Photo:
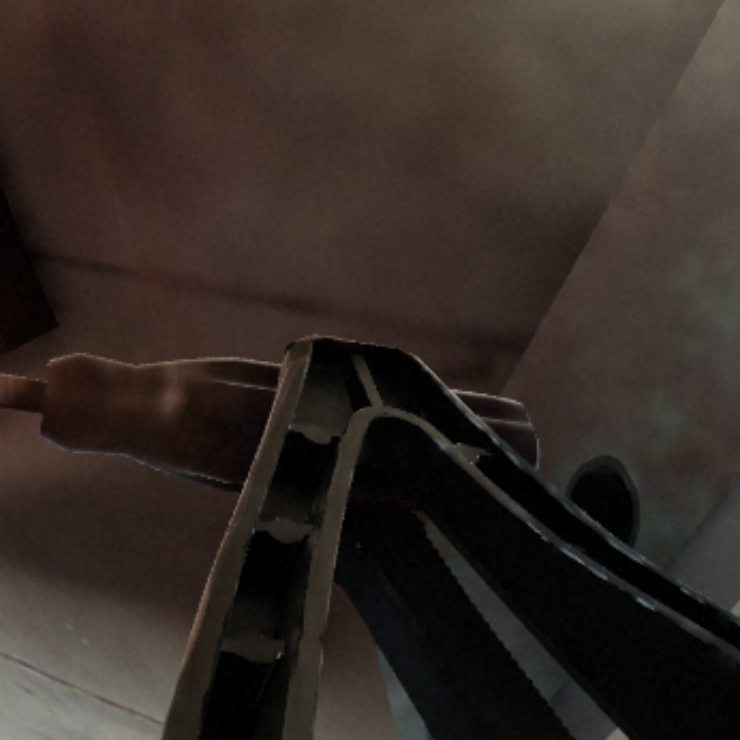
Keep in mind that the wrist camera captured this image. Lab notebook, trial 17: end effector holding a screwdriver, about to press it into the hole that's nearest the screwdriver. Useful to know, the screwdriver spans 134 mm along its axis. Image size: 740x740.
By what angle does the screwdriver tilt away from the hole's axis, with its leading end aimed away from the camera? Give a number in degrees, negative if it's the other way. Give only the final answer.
-1
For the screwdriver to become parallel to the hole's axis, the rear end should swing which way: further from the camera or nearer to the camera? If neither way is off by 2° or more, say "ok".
ok
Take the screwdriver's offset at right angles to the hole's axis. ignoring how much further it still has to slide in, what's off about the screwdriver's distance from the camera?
it's too close
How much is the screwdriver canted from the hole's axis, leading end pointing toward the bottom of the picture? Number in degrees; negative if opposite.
-1
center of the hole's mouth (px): [597, 521]
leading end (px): [519, 459]
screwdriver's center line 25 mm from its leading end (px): [321, 436]
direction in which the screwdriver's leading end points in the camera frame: [0.86, 0.15, 0.48]
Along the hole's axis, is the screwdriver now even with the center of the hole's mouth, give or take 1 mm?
no
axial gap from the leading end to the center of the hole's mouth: 14.2 mm
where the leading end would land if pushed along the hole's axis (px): [612, 470]
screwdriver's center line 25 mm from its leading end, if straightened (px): [322, 433]
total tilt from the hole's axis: 1°
